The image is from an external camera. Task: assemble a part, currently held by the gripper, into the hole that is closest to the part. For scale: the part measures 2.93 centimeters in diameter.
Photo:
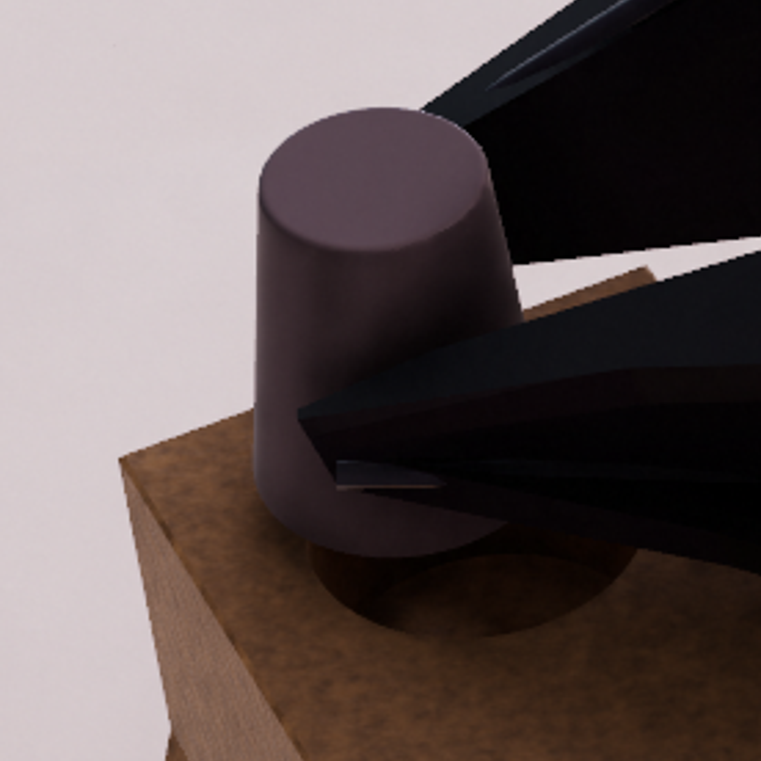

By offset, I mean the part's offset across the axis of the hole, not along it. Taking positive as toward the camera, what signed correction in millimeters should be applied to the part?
+7 mm
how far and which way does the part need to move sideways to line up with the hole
6 mm right
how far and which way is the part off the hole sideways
6 mm left
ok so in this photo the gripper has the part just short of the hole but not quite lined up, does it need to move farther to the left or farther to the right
farther to the right
